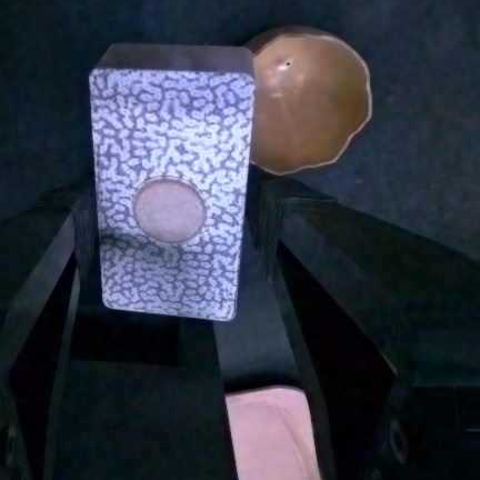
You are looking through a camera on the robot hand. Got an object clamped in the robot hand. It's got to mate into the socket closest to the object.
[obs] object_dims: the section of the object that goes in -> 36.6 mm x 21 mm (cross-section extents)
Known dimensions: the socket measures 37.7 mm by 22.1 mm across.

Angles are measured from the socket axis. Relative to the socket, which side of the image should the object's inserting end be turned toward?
Left
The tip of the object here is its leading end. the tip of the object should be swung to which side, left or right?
left
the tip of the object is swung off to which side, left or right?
right
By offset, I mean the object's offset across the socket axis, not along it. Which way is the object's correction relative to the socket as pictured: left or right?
Left
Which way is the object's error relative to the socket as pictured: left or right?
Right
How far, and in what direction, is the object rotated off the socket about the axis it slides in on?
8.9 degrees clockwise
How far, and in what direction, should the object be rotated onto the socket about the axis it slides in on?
8.9 degrees counterclockwise
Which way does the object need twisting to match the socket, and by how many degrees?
Counterclockwise, 8.9°
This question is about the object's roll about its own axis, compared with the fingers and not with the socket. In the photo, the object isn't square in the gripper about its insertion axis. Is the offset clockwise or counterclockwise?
Clockwise
